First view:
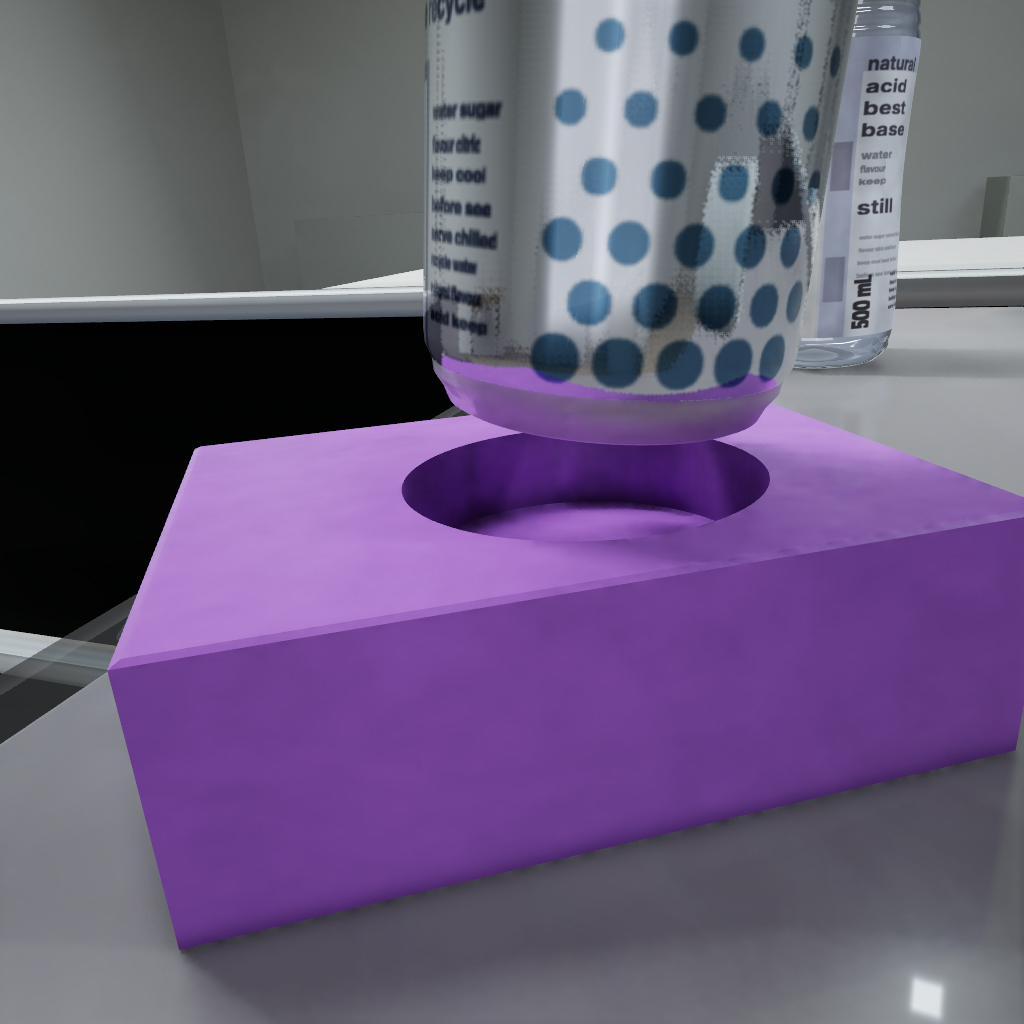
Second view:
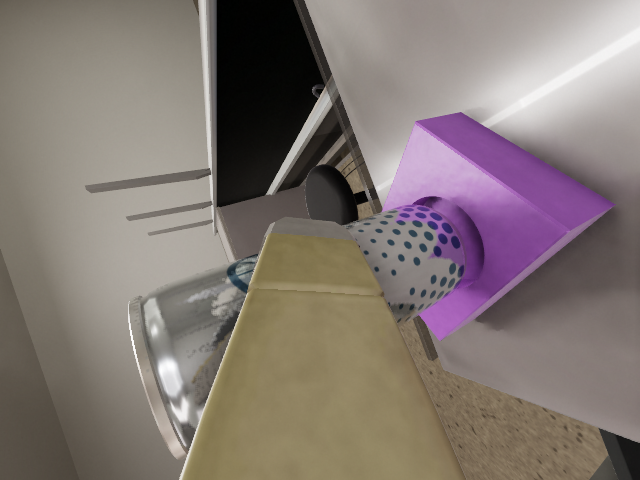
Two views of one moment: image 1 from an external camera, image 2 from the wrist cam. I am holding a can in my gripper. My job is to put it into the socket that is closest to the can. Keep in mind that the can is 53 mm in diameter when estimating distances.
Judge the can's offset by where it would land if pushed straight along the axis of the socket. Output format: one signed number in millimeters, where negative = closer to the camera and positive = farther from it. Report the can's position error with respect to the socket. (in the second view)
-3.2
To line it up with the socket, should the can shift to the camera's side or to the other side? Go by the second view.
the other side
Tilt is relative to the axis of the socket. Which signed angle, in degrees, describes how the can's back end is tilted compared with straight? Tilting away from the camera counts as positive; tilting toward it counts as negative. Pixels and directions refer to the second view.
-6°
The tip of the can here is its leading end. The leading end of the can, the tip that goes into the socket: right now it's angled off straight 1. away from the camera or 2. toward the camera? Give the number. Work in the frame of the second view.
1
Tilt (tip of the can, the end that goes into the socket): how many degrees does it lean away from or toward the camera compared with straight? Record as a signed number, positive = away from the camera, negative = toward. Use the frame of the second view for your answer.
6°
